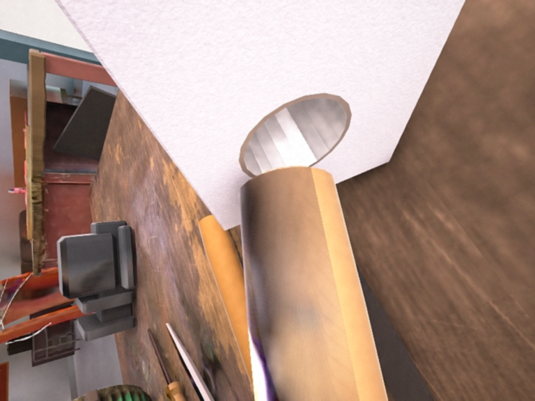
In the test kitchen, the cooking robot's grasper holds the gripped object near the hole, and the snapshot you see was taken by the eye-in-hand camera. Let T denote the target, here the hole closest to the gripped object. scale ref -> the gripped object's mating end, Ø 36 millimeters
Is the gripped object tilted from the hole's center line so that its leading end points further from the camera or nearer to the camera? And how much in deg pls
nearer, 1°
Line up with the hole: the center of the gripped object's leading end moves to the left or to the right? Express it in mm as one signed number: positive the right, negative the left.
10.4
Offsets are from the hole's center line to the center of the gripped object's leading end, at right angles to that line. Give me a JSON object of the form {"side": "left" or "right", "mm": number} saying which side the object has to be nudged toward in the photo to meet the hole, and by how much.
{"side": "right", "mm": 10.4}
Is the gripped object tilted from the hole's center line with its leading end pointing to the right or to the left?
right
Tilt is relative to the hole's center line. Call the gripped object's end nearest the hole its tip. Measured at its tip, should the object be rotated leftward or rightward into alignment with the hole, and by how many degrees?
Leftward, 16°
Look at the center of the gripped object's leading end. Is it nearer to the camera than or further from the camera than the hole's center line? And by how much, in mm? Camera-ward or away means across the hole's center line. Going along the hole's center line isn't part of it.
further, 3.1 mm
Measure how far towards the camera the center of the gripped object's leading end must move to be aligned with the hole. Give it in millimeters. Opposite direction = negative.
3.1
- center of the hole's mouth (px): [296, 143]
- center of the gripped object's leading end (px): [285, 182]
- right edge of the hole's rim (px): [347, 115]
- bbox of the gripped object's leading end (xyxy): [244, 162, 325, 198]
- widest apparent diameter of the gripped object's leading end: 82 px
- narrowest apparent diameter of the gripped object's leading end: 34 px
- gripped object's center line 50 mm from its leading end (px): [308, 328]
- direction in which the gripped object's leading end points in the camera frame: [-0.12, -0.92, 0.36]
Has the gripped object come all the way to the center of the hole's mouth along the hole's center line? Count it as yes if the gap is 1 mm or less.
no
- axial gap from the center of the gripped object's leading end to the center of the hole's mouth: 10.5 mm
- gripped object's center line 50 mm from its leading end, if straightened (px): [352, 316]
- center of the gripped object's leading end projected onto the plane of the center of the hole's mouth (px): [274, 160]
